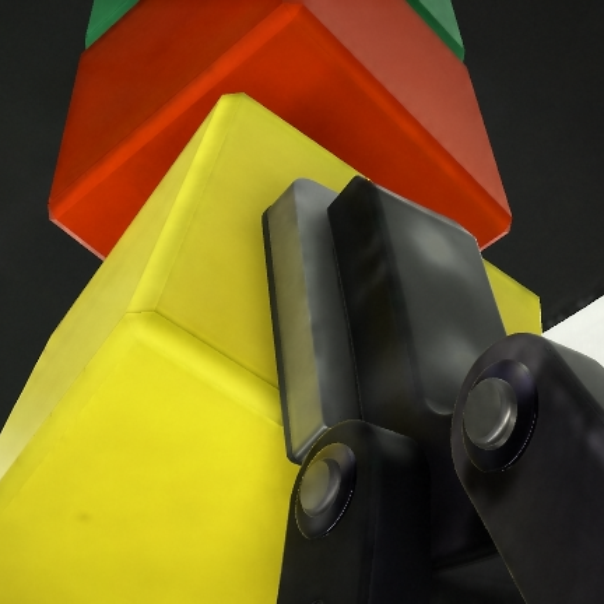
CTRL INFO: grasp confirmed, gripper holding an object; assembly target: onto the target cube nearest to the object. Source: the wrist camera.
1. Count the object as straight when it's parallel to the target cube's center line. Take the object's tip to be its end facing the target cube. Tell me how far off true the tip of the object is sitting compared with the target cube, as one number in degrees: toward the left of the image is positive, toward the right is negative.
-9.2°

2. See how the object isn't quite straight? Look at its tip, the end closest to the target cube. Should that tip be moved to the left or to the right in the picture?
Left

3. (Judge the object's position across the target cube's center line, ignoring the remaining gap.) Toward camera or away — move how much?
2.3 mm toward the camera.

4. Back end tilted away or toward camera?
toward

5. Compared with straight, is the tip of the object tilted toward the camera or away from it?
The tip is tilted 5.5° away from the camera.

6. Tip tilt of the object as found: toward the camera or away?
As found, the tip is tilted 5.5° away from the camera.

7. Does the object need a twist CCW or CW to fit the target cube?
It needs a 14.1° twist CW.

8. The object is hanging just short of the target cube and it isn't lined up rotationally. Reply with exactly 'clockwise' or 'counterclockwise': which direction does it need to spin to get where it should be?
clockwise
